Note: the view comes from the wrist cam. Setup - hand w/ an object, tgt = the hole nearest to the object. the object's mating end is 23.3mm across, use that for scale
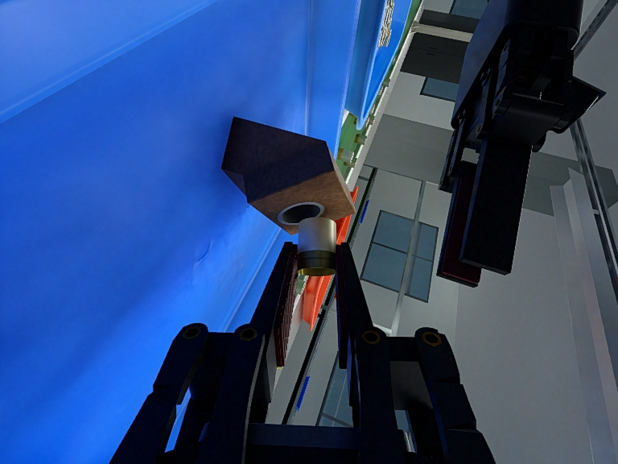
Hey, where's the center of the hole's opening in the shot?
(301, 214)

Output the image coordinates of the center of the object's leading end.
(317, 224)

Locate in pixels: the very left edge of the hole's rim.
(281, 218)

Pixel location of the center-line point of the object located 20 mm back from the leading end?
(317, 255)

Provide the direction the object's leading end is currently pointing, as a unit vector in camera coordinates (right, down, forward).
[0.01, -0.94, 0.35]

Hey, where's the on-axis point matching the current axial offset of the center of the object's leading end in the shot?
(303, 223)

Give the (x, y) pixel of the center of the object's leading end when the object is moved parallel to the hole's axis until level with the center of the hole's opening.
(314, 215)

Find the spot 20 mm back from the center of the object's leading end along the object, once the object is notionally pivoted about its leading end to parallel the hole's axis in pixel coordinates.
(324, 254)

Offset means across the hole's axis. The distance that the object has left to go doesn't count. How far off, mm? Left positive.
-8.2 mm

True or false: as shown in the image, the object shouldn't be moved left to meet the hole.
False

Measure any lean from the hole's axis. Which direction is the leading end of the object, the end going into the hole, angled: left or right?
right

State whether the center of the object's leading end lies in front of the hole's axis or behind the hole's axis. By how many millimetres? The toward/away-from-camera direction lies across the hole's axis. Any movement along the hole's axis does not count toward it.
6.0 mm behind
